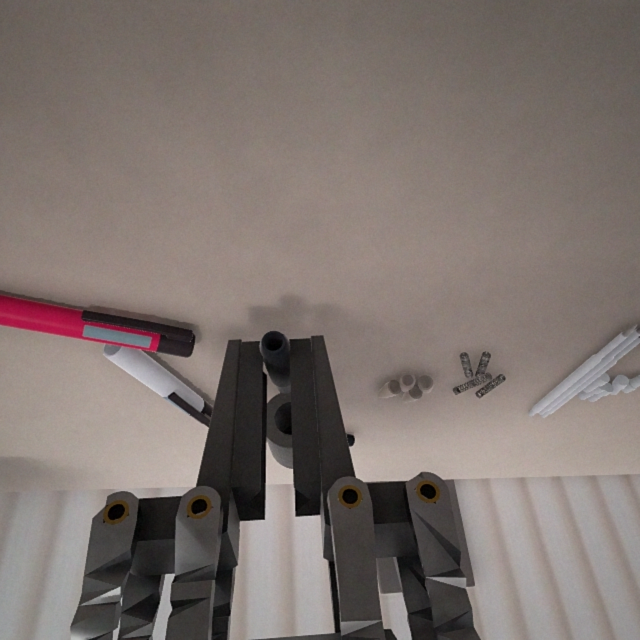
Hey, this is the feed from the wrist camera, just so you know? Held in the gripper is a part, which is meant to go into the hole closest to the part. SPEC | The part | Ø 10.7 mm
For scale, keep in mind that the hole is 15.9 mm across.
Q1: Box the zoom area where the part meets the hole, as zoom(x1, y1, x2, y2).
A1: zoom(200, 300, 340, 440)
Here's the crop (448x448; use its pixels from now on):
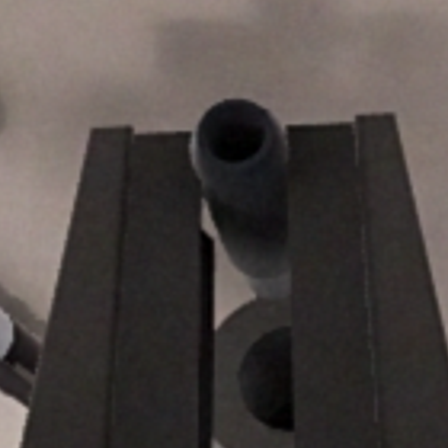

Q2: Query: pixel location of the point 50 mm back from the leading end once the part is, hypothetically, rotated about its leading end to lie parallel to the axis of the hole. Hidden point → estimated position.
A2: [230, 67]

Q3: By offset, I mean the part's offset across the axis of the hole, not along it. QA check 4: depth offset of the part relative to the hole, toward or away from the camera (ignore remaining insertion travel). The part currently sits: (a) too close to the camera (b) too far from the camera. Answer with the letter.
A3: b

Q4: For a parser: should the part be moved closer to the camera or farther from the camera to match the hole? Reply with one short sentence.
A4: It should be moved closer to the camera.

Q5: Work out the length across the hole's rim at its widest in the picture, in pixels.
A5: 112 px

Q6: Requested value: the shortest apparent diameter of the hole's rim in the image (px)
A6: 104 px

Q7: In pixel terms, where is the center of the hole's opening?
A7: [293, 377]

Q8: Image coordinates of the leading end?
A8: [273, 270]

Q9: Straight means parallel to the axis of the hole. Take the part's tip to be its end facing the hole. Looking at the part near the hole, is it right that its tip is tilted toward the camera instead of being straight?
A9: No

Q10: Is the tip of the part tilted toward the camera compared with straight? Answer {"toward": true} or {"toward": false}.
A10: {"toward": false}

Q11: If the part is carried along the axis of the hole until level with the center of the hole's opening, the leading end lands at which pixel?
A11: [287, 334]

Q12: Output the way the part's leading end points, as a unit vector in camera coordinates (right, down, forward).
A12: [0.01, 0.41, 0.91]
